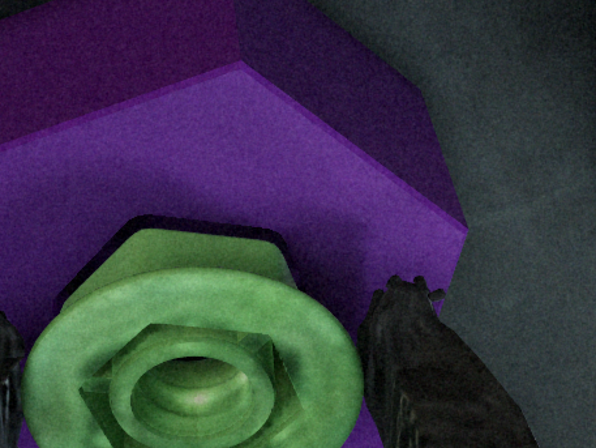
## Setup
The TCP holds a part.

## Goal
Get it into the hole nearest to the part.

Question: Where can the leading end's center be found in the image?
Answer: (188, 316)

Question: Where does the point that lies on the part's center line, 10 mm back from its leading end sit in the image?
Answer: (191, 384)

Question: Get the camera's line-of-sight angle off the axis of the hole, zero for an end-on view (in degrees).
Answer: 38

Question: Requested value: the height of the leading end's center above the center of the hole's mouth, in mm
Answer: 3

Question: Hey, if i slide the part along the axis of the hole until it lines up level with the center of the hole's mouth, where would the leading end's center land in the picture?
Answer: (188, 299)

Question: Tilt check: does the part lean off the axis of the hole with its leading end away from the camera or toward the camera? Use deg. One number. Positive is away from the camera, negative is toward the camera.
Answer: -5

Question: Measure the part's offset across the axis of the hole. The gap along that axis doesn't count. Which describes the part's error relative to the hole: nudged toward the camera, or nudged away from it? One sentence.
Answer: It's nudged toward the camera.

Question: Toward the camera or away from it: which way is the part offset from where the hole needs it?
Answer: Toward
